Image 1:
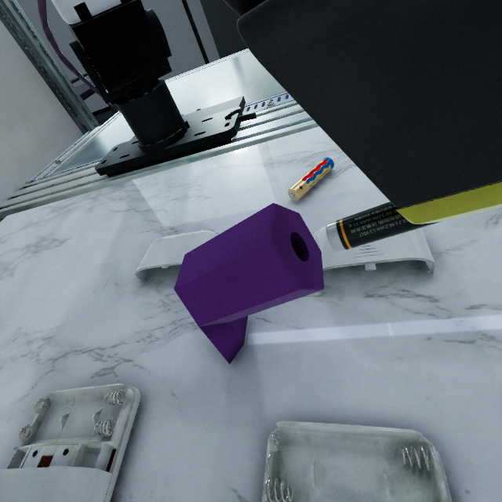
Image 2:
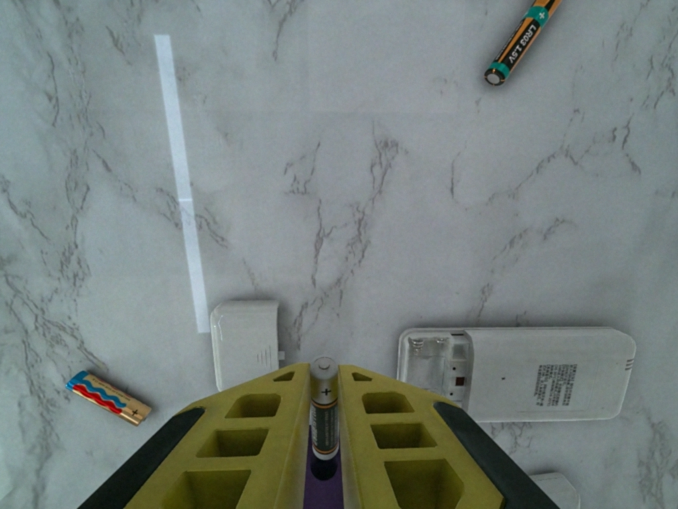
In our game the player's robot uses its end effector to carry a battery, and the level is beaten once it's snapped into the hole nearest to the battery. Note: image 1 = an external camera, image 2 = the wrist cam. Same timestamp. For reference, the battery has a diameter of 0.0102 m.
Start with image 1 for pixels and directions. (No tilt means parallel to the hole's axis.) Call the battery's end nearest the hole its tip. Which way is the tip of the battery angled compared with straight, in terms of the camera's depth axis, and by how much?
Toward the camera, 5°
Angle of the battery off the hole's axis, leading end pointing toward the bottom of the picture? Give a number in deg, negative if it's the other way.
-6
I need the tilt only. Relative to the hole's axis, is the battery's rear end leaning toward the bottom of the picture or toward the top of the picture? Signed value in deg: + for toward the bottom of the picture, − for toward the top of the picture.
+6
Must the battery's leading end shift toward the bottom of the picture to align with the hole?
no
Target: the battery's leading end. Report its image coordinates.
(330, 238)
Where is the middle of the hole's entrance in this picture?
(300, 246)
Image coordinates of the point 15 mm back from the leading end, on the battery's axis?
(377, 223)
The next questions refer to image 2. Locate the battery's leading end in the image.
(325, 446)
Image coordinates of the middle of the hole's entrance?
(324, 463)
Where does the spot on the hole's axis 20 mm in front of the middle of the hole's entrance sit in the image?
(323, 440)
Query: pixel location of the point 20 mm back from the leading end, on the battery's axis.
(325, 413)
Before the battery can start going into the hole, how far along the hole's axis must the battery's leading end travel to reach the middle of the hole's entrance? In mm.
10.8 mm
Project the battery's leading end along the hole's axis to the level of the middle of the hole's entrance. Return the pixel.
(325, 458)
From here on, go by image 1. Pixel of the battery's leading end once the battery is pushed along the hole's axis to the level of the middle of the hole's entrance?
(302, 251)
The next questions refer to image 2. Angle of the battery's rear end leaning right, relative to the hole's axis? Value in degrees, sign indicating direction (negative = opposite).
0
